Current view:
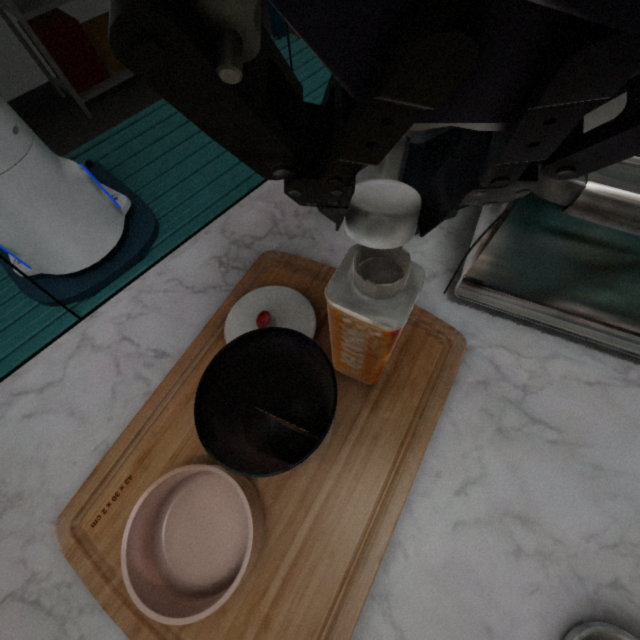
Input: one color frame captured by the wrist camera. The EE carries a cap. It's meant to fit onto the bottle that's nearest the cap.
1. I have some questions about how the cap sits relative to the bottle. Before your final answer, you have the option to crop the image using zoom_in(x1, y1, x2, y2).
zoom_in(320, 170, 450, 300)
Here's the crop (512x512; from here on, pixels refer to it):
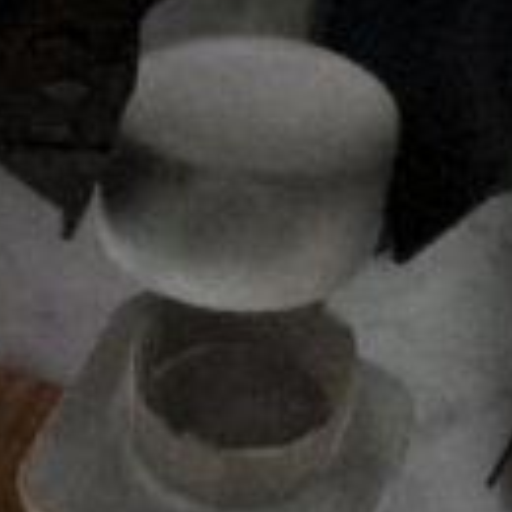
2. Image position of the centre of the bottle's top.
x=245, y=361
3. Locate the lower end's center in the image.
x=233, y=229
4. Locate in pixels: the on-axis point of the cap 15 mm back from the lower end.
x=248, y=139
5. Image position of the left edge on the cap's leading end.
x=96, y=212
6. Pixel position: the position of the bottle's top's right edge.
x=362, y=378
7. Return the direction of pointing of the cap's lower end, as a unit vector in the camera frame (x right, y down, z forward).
[0.00, 0.64, 0.77]
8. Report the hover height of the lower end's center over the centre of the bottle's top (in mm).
18.2
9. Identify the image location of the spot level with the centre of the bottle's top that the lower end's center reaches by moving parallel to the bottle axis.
x=221, y=306
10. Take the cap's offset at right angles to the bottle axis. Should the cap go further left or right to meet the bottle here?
right
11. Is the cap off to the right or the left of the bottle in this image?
The left
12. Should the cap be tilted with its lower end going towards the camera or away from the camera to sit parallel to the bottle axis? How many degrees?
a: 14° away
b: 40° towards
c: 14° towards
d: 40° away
a
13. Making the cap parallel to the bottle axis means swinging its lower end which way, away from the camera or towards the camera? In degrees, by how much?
14° away
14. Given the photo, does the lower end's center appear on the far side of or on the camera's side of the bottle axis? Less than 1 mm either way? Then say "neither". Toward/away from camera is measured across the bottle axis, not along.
Far side
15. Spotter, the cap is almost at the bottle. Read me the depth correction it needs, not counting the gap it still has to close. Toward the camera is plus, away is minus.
+10.3 mm
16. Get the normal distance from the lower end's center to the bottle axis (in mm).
11.6
